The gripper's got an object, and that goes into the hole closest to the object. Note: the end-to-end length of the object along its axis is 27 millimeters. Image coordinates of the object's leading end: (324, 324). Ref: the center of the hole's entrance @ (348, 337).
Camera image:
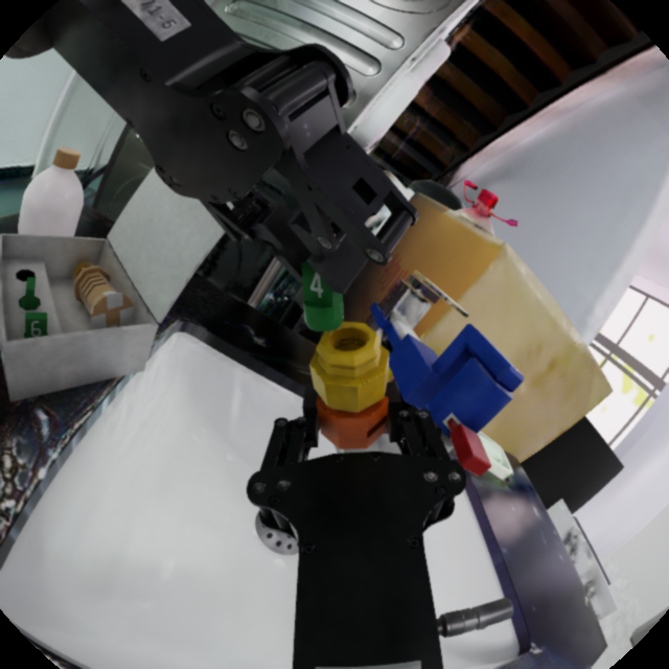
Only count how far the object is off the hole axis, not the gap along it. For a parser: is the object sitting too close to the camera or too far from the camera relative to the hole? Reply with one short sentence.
It is too close to the camera.
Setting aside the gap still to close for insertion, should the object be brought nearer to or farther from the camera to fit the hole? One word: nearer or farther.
farther
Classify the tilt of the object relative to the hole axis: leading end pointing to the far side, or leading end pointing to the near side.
near side
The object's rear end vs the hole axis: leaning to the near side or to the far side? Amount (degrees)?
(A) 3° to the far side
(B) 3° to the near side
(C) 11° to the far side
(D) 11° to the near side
C
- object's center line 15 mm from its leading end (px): (322, 291)
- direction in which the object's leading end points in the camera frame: [0.04, 0.90, 0.44]
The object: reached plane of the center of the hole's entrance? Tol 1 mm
no
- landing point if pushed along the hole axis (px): (326, 342)
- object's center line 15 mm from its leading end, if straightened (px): (321, 294)
